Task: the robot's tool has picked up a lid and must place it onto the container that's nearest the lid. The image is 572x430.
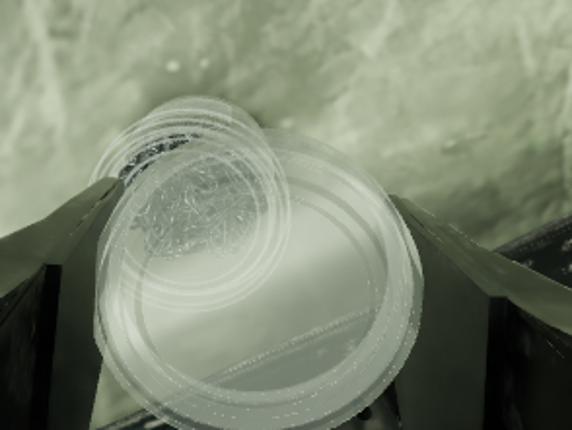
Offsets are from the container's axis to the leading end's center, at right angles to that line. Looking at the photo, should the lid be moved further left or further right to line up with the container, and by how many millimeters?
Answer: Further left, 16.6 mm
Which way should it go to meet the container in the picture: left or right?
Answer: Left
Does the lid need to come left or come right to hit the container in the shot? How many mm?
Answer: Left, 16.6 mm
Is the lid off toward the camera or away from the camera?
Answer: toward the camera
